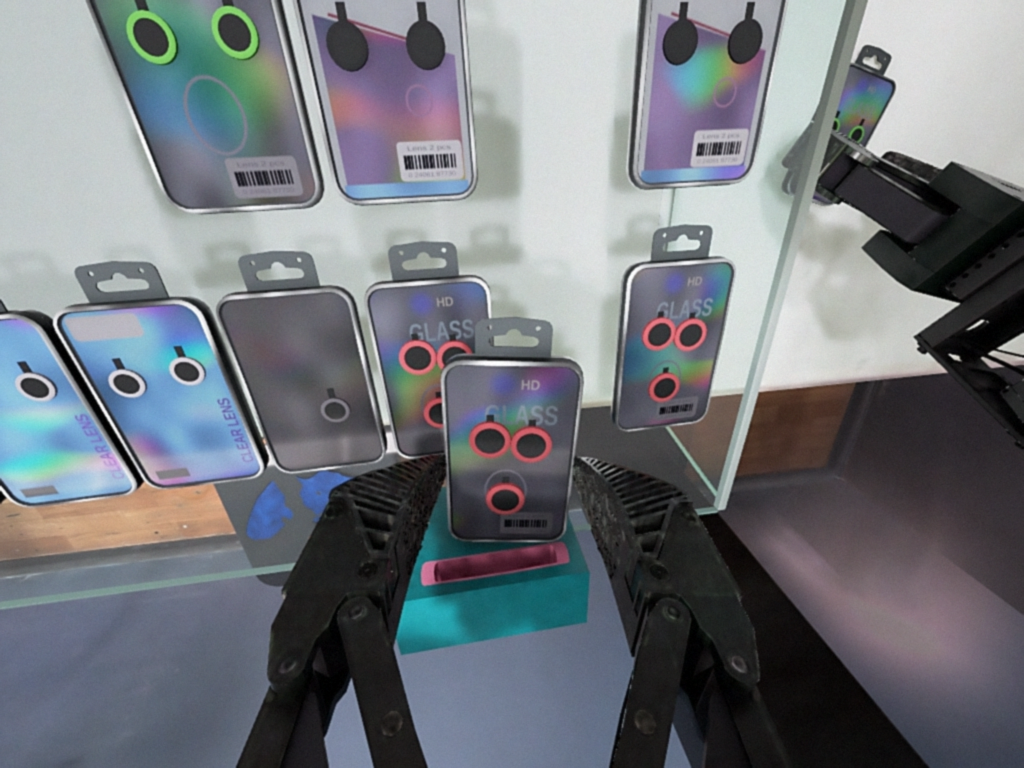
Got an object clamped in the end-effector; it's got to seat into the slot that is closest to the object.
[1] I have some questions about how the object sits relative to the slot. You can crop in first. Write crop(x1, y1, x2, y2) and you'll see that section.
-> crop(270, 260, 690, 680)
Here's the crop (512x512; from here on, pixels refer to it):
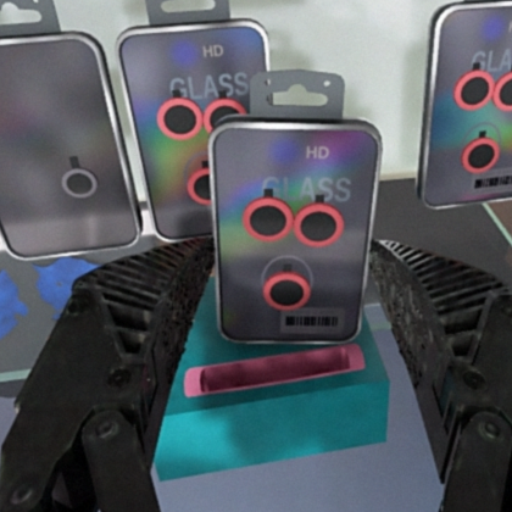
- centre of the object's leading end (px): (289, 336)
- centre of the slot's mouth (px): (275, 369)
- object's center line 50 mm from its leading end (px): (292, 231)
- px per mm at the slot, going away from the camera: 2.2
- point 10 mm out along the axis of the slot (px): (273, 350)
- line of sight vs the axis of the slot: 39 degrees
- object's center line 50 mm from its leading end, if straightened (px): (281, 233)
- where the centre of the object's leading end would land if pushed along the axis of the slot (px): (289, 346)
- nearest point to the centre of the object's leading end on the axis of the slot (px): (274, 359)

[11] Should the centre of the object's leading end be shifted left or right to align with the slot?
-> left

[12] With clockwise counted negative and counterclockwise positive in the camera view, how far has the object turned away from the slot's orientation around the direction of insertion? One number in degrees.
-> -7°

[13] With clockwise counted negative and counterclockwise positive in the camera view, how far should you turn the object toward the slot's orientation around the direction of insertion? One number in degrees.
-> +7°

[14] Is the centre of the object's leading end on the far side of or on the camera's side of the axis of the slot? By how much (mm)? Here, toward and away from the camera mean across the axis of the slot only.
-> far side, 10.0 mm

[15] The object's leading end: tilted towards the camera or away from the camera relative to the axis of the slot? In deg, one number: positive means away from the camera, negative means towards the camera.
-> -1

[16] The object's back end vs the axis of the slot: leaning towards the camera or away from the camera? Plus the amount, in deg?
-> away, 1 degree
